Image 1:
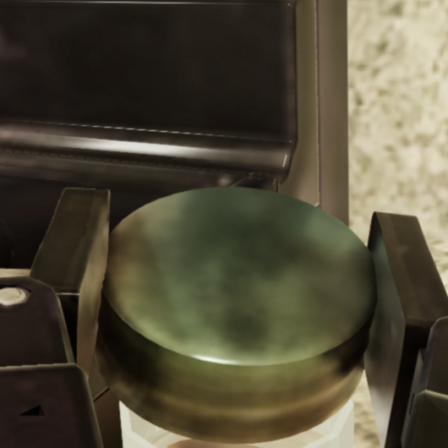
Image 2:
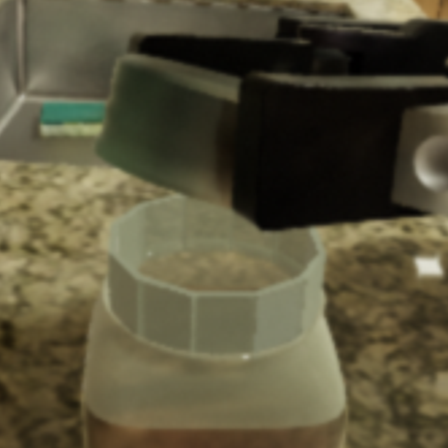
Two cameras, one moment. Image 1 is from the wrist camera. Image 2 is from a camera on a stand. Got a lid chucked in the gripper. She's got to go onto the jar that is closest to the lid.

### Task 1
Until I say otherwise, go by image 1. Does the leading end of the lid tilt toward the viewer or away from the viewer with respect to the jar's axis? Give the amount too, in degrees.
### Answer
17 degrees away
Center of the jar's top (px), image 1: (234, 402)
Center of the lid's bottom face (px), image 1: (230, 339)
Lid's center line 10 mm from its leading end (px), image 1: (235, 292)
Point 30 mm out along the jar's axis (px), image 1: (226, 233)
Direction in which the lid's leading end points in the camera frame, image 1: [-0.07, 0.82, 0.56]
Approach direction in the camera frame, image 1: [0.05, 0.95, 0.31]
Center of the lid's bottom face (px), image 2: (220, 179)
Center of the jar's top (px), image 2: (216, 239)
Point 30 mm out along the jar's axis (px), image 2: (226, 75)
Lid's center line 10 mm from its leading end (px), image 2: (235, 122)
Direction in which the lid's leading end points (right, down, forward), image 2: [-0.28, 0.95, 0.13]
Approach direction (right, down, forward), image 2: [-0.12, 0.91, 0.39]
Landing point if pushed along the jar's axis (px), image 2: (216, 239)
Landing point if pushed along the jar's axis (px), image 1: (233, 402)
